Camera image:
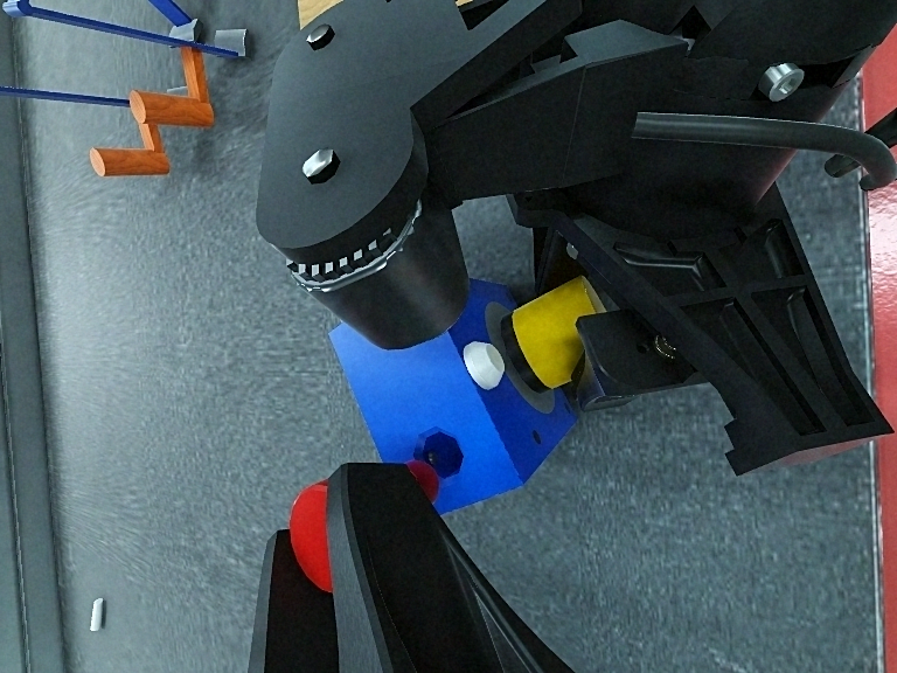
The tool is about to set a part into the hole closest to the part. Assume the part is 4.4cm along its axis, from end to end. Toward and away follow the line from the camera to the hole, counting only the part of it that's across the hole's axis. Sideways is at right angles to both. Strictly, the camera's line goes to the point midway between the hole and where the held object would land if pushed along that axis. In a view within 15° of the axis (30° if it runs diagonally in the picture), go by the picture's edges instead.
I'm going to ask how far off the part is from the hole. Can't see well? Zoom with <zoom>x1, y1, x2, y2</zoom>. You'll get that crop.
<zoom>230, 310, 490, 570</zoom>
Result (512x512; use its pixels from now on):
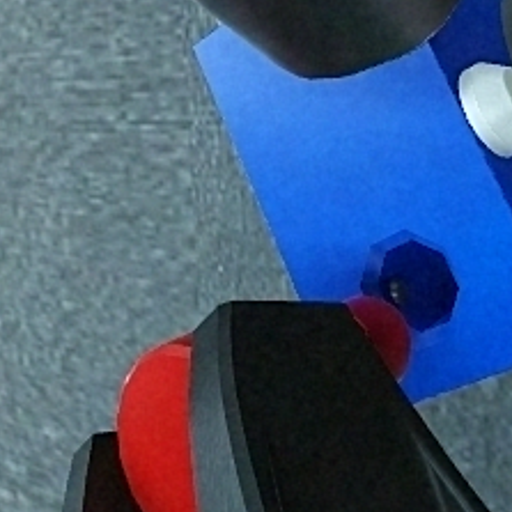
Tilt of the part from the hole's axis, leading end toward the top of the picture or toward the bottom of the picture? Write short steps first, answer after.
Leading end at x=382, y=335
30 mm back along its center line: x=260, y=407
If it were straight, that would be at x=266, y=414
The difference has a component of 8.7 px toward the top of the picture
At about 7.51 px/mm, that's 8.7 / 7.51 = 1.2 mm
Its back end leans asin(1.2 / 30) = 2° that way, so its leading end points toward the bottom of the picture
=> Down
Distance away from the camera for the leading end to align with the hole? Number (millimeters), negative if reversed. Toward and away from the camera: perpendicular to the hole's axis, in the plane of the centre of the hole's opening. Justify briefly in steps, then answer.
Leading end at x=382, y=335, hole at x=411, y=289
Gap along the axis ≈ 17.7 mm
Pushed straight in, it lands at x=431, y=301
Its miss has a component of 11.3 px nearer to the camera
Scale that way ≈ 4.3 px/mm
Offset = 11.3 / 4.3 = 2.6 mm
=> +2.6
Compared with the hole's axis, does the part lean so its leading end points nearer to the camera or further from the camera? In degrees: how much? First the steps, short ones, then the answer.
If it were straight, the part would be seen about 39° from end-on
It's seen about 40° from end-on
Its back end leans 40 - 39 = 1° further from the camera, so its leading end points nearer to the camera
=> 1° nearer
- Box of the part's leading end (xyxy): [350, 295, 415, 375]
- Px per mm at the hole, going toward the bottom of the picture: 5.3
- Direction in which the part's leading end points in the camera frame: [0.51, -0.02, 0.86]
